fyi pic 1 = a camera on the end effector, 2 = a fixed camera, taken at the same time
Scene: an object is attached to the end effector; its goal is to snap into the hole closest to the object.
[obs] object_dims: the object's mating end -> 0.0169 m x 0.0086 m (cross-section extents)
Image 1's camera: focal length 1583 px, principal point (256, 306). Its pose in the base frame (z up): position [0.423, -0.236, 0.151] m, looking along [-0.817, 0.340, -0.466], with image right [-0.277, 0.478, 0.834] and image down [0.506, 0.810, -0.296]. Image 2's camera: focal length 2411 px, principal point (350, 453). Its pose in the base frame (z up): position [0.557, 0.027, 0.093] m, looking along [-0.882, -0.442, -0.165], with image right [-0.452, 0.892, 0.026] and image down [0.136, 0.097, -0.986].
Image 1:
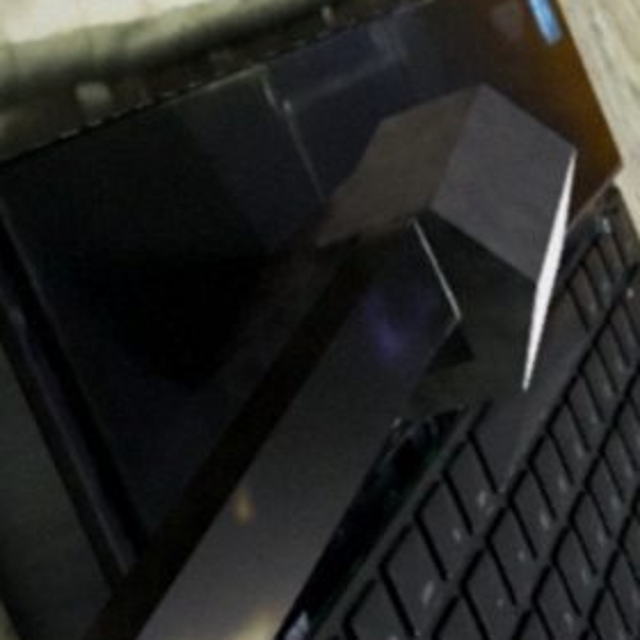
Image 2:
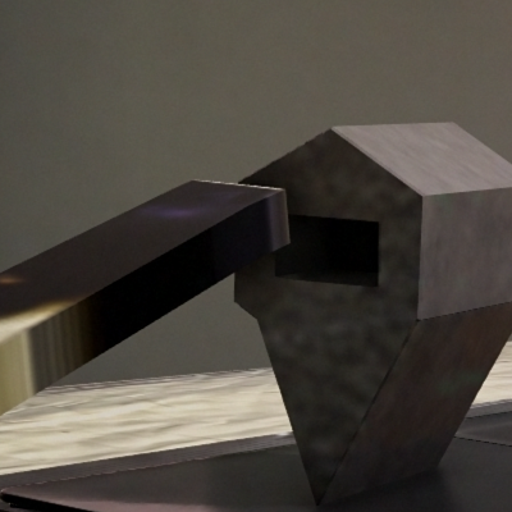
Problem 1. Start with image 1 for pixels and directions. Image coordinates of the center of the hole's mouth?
(421, 319)

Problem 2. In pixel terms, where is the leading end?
(413, 272)

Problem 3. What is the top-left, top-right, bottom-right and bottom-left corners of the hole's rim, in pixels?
(363, 278), (424, 257), (477, 360), (416, 378)

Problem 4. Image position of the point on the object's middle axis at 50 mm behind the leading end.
(264, 513)

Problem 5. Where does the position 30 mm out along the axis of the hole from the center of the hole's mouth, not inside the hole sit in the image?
(377, 437)

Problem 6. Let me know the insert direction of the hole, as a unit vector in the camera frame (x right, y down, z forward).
[0.28, -0.51, 0.82]

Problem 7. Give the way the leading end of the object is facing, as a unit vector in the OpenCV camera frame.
[0.42, -0.58, 0.70]

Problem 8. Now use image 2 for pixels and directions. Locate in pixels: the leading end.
(242, 210)

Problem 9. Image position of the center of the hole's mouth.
(326, 249)

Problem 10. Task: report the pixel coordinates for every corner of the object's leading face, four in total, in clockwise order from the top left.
(192, 179), (290, 187), (292, 241), (195, 232)

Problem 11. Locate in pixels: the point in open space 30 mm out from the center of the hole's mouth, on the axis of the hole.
(229, 262)

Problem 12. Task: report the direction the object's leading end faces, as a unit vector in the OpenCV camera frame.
[0.42, -0.33, 0.85]

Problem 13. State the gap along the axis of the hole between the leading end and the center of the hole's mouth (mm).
7 mm

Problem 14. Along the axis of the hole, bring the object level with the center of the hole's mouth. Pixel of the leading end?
(265, 208)

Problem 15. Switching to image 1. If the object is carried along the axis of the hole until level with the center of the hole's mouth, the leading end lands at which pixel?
(424, 247)

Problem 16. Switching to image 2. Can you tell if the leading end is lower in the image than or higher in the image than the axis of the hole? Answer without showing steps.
Higher

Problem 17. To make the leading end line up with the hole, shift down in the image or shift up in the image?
Down

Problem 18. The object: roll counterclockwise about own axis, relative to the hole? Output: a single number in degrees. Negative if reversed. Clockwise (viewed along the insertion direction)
-1

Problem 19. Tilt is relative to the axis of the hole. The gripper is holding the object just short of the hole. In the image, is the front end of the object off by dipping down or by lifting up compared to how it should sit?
up

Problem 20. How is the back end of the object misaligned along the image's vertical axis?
Tilted down

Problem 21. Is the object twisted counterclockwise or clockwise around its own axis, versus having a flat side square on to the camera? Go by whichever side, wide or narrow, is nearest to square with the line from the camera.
Clockwise

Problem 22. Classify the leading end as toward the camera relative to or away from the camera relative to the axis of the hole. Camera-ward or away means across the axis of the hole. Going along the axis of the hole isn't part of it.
Away

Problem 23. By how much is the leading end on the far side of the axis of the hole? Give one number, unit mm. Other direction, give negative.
10
